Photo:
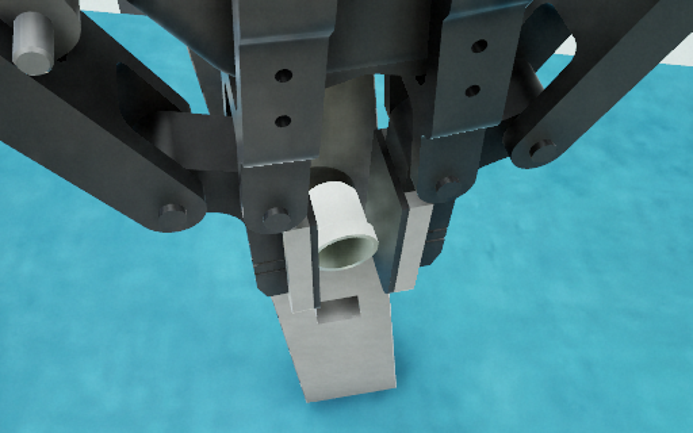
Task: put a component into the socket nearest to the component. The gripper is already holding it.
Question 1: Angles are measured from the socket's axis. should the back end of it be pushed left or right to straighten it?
left
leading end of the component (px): (327, 195)
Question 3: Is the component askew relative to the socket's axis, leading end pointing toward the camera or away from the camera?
toward
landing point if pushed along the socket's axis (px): (325, 183)
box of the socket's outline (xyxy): [275, 166, 354, 218]
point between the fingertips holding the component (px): (343, 253)
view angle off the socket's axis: 51°
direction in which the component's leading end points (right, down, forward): [-0.25, -0.83, 0.49]
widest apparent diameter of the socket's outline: 80 px
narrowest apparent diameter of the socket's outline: 51 px
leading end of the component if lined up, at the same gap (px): (317, 206)
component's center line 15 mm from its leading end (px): (342, 247)
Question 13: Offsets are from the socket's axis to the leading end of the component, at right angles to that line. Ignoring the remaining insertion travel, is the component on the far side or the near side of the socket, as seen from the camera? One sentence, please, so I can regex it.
It is on the near side.
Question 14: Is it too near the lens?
Yes
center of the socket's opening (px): (315, 193)
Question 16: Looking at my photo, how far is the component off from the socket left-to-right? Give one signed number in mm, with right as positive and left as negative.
+3 mm
